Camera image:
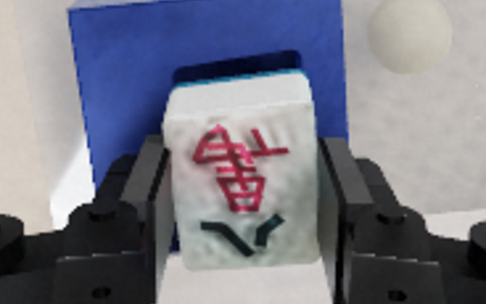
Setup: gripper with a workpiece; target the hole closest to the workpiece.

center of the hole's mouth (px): [243, 136]
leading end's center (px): [245, 150]
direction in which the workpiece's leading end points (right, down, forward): [0.00, -0.37, 0.93]
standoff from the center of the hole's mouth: 9.0 mm
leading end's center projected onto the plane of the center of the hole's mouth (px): [241, 137]
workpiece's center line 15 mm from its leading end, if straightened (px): [251, 174]
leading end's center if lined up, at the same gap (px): [246, 149]
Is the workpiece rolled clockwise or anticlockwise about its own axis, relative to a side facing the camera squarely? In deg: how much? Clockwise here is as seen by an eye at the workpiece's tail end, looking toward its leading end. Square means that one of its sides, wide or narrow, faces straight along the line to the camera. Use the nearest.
anticlockwise, 5°
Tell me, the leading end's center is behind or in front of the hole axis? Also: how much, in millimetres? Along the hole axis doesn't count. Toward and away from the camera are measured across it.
behind, 0.2 mm
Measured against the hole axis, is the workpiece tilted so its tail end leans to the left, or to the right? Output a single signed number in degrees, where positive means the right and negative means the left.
-8
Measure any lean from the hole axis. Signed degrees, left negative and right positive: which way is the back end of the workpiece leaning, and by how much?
-8°
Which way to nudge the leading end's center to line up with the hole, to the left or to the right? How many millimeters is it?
right, 0.5 mm
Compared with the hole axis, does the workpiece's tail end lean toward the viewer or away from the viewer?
away
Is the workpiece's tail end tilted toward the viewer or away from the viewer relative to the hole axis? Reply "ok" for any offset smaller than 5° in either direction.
away
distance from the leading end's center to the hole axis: 0.6 mm
